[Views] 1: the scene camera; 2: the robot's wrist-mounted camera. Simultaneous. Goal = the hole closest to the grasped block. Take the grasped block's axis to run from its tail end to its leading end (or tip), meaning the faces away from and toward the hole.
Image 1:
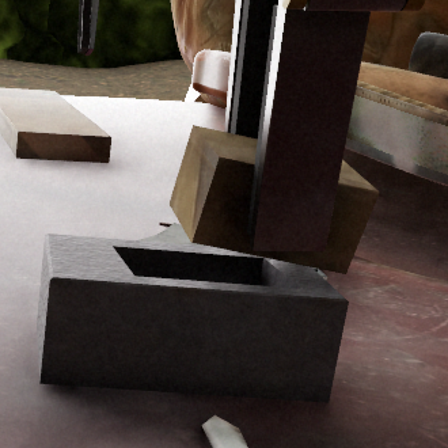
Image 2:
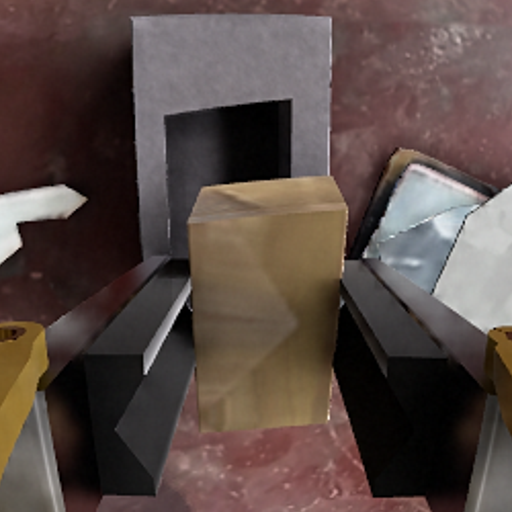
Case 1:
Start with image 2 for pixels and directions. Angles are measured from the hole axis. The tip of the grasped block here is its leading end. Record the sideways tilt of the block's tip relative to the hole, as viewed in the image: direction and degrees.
Right, 9°
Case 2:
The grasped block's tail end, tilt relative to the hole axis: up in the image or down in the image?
Down
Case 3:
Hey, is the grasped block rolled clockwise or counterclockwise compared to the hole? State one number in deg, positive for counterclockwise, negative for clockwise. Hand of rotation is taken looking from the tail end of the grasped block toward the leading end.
-1
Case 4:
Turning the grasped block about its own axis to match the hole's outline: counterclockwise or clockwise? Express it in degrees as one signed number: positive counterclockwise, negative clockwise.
1
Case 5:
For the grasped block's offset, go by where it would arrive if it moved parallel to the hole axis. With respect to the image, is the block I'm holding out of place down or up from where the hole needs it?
down
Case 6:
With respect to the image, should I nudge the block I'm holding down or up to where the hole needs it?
up
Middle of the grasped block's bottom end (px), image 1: [254, 238]
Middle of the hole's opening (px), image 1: [203, 266]
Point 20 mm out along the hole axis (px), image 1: [212, 205]
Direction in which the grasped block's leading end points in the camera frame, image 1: [-0.23, 0.88, 0.42]
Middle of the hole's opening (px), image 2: [230, 206]
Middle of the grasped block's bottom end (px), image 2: [264, 277]
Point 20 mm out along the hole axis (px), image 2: [239, 220]
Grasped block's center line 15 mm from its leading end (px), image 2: [264, 304]
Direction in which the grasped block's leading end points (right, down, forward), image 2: [-0.02, -0.58, 0.81]
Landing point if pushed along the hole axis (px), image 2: [259, 268]
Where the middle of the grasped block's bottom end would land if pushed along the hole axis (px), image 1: [249, 263]
